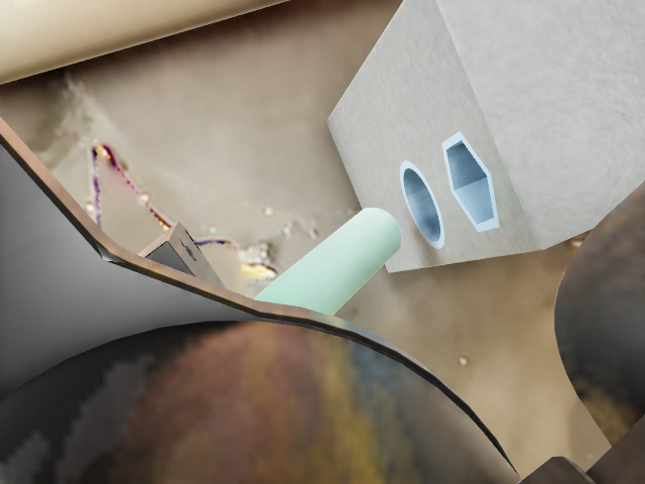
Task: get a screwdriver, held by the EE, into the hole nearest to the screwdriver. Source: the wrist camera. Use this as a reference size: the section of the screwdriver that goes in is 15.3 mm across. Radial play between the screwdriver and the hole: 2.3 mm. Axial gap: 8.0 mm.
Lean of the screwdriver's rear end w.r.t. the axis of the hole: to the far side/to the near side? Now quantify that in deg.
near side, 15 degrees
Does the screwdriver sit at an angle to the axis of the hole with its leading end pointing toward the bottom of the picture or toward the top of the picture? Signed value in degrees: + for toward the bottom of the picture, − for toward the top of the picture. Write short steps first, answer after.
Leading end at [389, 222]
30 mm back along its center line: [308, 293]
If it were straight, that would be at [283, 265]
The difference has a component of 34.7 px toward the bottom of the picture
At about 4.01 px/mm, that's 34.7 / 4.01 = 8.7 mm
Its rear end leans asin(8.7 / 30) = 17° that way, so its leading end points toward the top of the picture
So: -17
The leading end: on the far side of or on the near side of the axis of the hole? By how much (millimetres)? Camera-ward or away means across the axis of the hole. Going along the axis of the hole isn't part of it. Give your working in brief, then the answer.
Leading end at [389, 222], hole at [421, 205]
Gap along the axis ≈ 8.0 mm
Pushed straight in, it lands at [416, 210]
Its miss has a component of 6.6 px to the far side
Scale that way ≈ 1.15 px/mm
Offset = 6.6 / 1.15 = 5.7 mm
So: far side, 5.7 mm
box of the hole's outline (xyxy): [403, 168, 440, 241]
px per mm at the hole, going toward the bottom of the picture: 3.9
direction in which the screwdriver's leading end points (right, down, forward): [0.70, -0.59, 0.40]
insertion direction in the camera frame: [0.91, -0.37, 0.16]
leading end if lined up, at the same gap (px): [393, 216]
